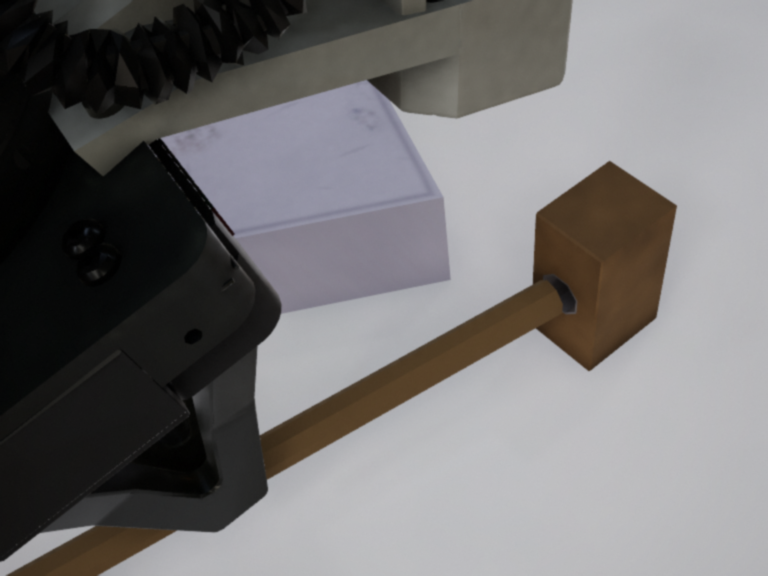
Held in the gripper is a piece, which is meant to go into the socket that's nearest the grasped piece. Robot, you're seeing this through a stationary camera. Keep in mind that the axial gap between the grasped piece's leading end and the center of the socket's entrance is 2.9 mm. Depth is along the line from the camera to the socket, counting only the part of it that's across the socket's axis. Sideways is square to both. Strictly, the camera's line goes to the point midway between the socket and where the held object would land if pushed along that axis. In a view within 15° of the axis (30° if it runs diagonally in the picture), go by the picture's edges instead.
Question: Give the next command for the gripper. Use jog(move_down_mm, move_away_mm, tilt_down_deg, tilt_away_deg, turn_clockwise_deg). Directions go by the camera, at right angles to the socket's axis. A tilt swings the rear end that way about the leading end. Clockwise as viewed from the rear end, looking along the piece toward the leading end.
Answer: jog(0.7, 1.5, 7, -6, 0)
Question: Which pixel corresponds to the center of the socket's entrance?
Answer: [559, 294]
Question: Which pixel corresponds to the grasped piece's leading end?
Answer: [551, 296]
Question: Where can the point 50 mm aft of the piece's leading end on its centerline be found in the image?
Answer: [366, 400]
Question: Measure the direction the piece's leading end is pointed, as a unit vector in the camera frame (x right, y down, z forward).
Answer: [0.85, -0.45, 0.26]
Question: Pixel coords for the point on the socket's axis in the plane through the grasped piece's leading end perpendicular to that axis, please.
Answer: [550, 301]
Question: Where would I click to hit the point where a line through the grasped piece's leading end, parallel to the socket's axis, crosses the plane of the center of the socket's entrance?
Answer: [560, 289]
